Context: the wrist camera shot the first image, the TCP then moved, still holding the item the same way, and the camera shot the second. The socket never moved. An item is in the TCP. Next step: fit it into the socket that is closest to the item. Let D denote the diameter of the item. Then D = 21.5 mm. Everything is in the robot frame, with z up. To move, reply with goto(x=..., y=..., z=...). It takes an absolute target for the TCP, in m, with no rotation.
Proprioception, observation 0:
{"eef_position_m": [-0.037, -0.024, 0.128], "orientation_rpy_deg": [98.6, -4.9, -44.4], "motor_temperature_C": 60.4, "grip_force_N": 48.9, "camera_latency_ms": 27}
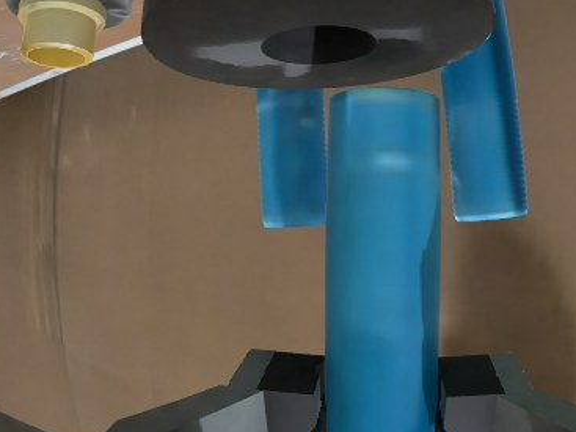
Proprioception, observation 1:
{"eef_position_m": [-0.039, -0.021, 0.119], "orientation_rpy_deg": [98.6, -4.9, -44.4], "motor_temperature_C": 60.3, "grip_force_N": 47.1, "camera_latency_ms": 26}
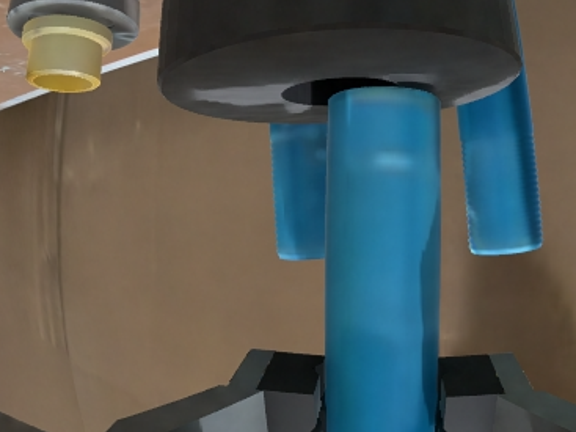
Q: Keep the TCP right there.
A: goto(x=-0.039, y=-0.021, z=0.119)
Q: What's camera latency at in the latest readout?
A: 26 ms
